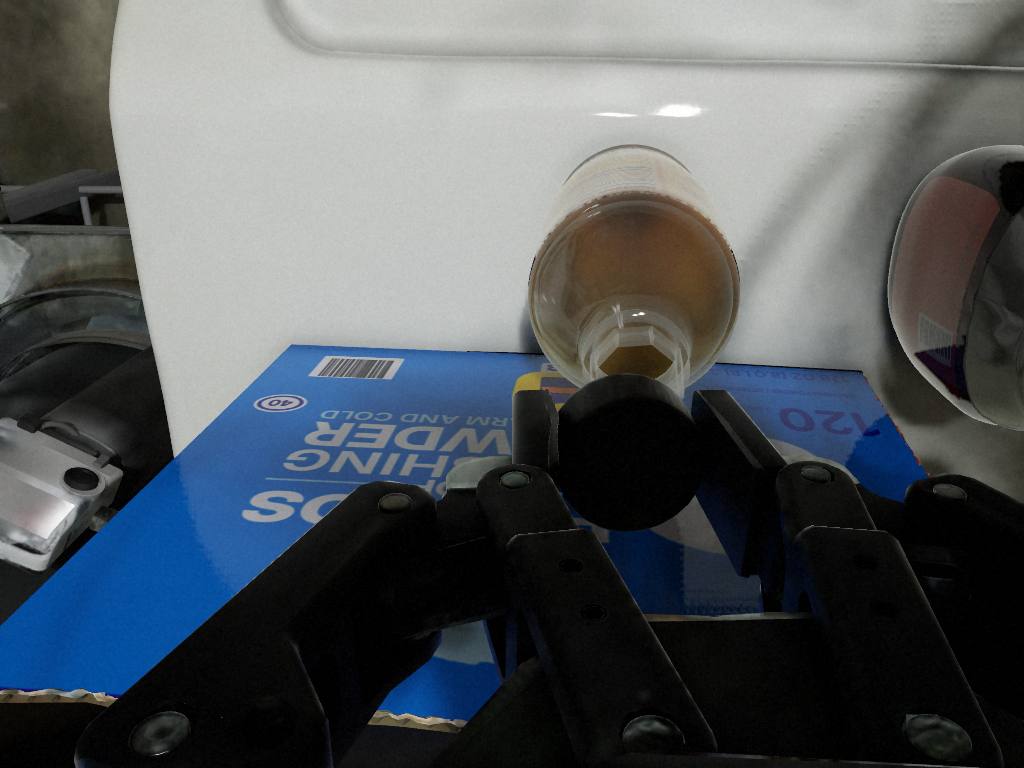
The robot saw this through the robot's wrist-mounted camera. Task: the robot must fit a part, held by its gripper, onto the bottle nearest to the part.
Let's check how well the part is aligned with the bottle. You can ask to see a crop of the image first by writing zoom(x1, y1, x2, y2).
zoom(420, 220, 760, 560)
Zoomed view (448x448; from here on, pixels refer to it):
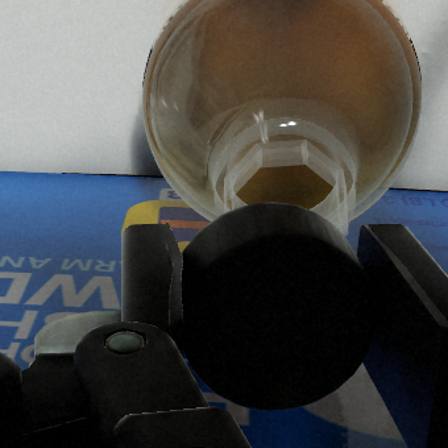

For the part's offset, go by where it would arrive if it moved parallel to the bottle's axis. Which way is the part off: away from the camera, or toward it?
toward

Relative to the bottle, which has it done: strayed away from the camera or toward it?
toward
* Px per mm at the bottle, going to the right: 5.3
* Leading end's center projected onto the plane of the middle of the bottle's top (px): (264, 198)

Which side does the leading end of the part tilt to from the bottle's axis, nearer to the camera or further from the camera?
Further

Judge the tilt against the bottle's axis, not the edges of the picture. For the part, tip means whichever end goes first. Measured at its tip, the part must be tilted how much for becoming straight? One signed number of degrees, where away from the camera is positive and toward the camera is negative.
-3°

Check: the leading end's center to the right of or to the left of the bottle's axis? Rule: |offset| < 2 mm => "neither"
Left

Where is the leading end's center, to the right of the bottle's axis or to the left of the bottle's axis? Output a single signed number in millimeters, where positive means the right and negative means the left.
-3.9
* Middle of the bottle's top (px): (286, 215)
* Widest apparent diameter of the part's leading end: 191 px
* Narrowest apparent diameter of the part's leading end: 169 px
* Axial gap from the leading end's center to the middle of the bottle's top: 36.7 mm

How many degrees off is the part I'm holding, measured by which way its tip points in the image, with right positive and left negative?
-10°

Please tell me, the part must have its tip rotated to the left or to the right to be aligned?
To the right.
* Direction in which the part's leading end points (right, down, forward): [-0.05, -0.36, 0.93]
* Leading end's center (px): (264, 290)
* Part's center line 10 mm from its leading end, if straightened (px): (264, 322)
